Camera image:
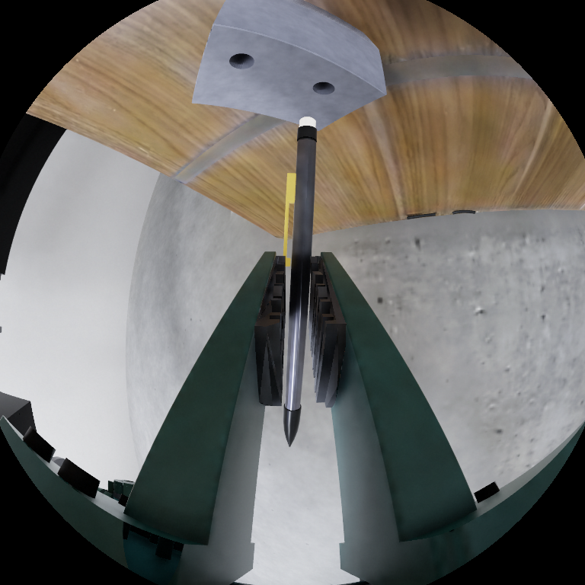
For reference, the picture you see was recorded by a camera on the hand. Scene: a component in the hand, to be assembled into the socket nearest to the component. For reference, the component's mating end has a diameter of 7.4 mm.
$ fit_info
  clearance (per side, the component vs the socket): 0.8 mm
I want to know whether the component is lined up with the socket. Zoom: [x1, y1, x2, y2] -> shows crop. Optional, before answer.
[270, 50, 390, 170]
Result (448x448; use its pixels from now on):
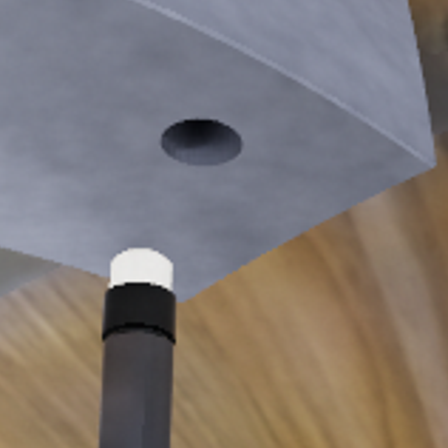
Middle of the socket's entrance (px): (201, 143)
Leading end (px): (141, 260)
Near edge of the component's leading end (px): (141, 245)
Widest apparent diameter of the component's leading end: 60 px
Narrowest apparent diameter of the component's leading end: 29 px
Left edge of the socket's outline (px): (160, 141)
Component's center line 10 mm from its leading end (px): (138, 339)
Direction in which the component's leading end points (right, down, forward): [0.05, -0.97, -0.22]
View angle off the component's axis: 58 deg
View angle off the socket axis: 49 deg
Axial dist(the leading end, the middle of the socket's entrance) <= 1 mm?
No
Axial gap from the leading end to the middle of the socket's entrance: 18.2 mm
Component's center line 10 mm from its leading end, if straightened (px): (137, 338)
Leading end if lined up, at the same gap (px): (199, 264)
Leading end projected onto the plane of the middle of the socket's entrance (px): (147, 139)
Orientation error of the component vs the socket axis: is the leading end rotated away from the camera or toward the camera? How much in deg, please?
Toward, 1 deg
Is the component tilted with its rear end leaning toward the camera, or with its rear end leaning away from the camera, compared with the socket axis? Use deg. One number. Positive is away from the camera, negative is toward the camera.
1
